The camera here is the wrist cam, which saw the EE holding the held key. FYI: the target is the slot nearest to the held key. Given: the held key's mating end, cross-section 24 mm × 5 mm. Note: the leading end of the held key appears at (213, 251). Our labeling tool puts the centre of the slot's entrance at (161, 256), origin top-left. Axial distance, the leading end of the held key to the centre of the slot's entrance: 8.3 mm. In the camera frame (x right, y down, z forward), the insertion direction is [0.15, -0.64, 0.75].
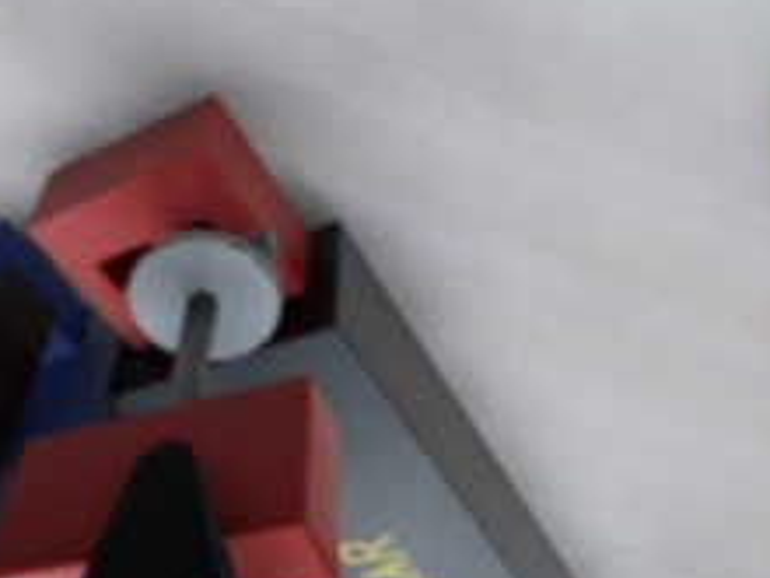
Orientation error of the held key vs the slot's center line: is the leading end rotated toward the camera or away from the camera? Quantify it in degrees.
away, 6°
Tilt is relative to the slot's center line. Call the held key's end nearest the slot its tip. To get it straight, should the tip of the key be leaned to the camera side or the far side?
Lean it 6° to the camera side.
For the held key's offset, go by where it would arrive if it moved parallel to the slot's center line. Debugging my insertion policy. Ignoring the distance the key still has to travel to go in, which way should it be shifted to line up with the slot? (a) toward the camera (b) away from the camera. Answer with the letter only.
b
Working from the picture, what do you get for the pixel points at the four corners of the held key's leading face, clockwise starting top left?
(150, 258), (269, 223), (279, 243), (160, 277)
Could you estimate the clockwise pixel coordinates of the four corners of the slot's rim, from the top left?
(95, 265), (208, 219), (230, 247), (118, 290)
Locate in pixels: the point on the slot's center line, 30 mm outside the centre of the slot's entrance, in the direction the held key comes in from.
(131, 373)
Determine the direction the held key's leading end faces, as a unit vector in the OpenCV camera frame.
[0.14, -0.56, 0.82]
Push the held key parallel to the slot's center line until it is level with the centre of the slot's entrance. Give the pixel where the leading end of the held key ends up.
(219, 221)
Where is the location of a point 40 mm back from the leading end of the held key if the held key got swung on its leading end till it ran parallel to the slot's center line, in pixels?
(178, 431)
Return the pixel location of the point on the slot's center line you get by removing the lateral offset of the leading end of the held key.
(153, 285)
